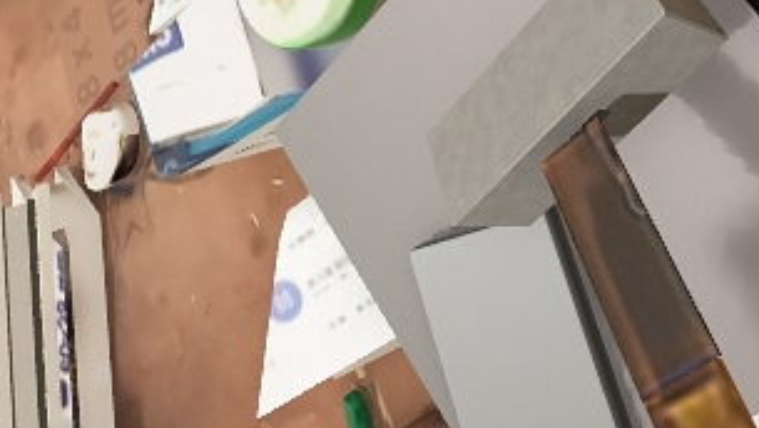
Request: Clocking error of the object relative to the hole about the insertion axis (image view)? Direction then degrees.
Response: CW 6 deg

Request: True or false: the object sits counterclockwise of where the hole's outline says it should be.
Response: False.

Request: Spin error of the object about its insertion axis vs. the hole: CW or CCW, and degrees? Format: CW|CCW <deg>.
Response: CW 6

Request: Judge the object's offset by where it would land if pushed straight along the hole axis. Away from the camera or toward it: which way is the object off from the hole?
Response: toward

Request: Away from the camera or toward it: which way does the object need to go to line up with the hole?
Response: away

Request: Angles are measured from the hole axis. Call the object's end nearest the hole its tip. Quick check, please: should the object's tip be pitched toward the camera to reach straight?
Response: No

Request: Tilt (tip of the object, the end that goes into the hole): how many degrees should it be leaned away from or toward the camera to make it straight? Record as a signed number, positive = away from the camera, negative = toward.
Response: 6°

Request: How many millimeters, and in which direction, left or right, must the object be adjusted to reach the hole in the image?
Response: 2.3 mm, right

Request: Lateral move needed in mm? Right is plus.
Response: 2.3 mm
